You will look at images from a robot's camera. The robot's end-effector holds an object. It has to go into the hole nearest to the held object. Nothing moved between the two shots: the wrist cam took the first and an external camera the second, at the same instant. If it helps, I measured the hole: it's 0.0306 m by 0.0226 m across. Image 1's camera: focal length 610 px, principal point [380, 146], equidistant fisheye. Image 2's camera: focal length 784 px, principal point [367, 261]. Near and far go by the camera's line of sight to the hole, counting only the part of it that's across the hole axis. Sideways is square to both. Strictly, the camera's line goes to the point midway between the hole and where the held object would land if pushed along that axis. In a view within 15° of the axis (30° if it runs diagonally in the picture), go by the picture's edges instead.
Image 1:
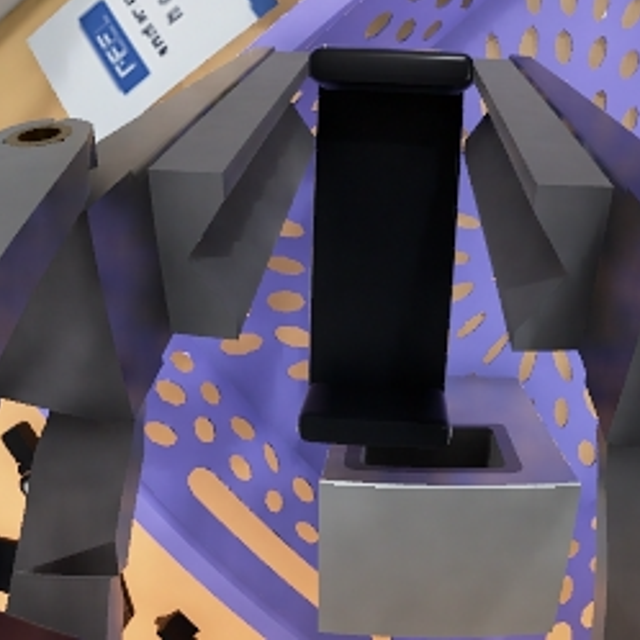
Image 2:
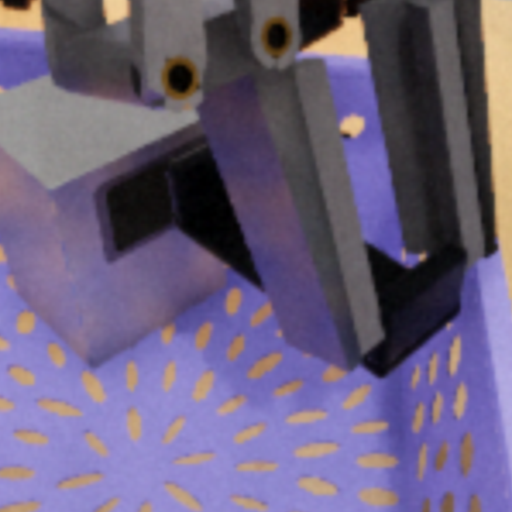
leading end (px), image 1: [374, 424]
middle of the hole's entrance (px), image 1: [431, 445]
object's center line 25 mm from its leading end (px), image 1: [380, 314]
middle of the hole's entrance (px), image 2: [158, 198]
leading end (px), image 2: [212, 173]
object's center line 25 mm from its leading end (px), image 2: [274, 214]
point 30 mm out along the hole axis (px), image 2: [231, 256]
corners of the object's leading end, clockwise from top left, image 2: [161, 163], [251, 117], [256, 181], [173, 228]
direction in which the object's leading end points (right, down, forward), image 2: [-0.73, -0.48, 0.48]
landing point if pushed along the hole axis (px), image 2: [194, 159]
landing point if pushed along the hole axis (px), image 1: [373, 456]
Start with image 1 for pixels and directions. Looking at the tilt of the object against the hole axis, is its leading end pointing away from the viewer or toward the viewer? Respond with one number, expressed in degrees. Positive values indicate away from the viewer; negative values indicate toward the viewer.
5
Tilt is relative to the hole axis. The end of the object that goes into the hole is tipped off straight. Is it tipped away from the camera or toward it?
away
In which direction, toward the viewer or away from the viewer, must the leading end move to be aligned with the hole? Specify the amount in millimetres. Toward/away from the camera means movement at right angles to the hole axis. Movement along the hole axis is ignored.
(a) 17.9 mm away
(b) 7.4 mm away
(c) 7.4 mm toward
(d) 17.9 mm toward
b
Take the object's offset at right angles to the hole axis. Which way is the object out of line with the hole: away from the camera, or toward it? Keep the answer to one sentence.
It is out of line toward the camera.
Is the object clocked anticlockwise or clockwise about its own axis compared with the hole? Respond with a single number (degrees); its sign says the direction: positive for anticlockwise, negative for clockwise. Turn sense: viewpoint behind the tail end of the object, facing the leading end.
1
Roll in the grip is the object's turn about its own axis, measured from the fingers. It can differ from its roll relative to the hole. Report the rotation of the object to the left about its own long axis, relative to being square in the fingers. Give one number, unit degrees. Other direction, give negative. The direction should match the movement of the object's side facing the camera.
-1
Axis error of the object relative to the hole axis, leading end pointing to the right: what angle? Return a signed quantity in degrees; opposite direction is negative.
-1
